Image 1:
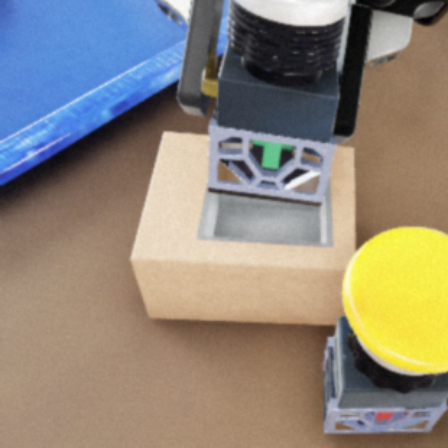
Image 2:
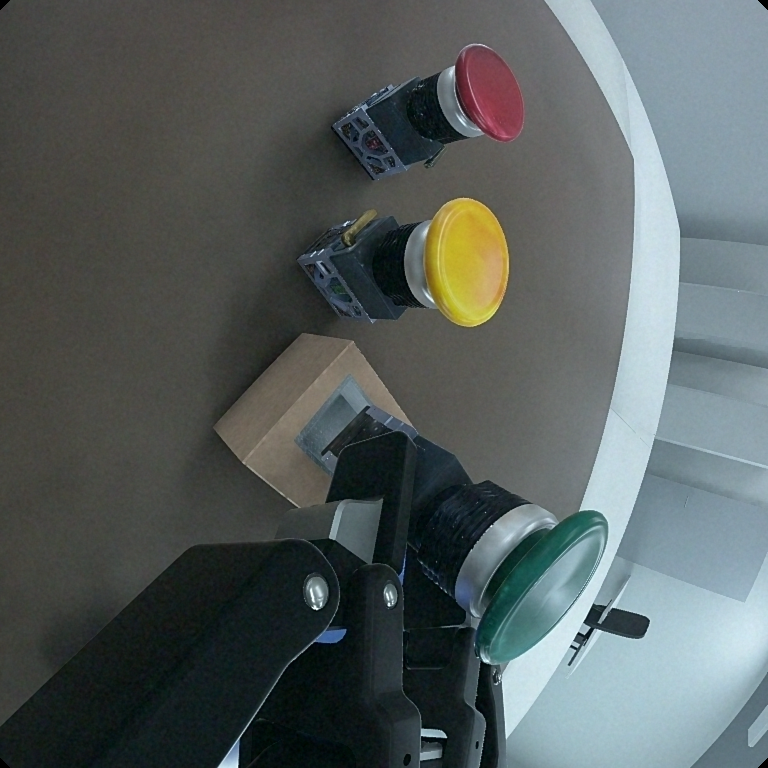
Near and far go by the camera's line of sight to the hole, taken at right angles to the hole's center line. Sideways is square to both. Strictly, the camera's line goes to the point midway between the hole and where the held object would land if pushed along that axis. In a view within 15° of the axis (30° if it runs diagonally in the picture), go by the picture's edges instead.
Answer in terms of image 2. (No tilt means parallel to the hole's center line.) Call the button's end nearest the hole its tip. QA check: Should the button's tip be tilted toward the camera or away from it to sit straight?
The tip should be tilted 6° toward the camera.

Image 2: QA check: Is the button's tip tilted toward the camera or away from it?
The tip is tilted 6° away from the camera.

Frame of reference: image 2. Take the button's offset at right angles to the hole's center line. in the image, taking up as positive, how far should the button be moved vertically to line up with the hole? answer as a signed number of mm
+2.4 mm

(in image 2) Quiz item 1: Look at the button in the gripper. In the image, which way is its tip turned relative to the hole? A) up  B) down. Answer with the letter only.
A

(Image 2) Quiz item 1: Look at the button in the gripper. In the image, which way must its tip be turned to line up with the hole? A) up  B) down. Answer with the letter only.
B
